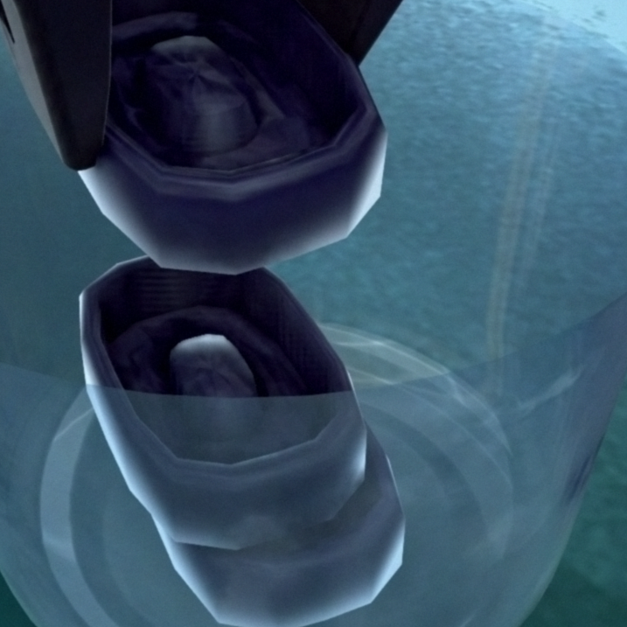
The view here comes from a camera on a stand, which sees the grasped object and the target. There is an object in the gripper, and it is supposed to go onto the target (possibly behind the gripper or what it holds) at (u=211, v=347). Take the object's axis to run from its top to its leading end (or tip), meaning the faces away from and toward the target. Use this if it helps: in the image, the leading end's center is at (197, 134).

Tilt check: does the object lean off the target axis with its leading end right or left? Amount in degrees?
Left, 1°
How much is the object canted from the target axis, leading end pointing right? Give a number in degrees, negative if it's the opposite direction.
-1
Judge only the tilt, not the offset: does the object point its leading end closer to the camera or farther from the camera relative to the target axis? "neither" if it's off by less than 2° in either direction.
Farther
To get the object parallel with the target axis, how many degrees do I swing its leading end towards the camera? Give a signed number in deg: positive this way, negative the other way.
+9
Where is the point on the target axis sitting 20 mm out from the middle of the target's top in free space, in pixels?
(206, 227)
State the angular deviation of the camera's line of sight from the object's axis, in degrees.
50°
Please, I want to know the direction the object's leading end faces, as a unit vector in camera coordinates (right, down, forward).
[0.01, 0.72, 0.69]
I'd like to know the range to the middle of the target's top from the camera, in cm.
16.3 cm
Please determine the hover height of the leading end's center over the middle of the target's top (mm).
34 mm
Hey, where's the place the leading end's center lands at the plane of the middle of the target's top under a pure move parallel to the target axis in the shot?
(207, 346)
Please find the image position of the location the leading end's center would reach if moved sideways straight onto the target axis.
(201, 135)
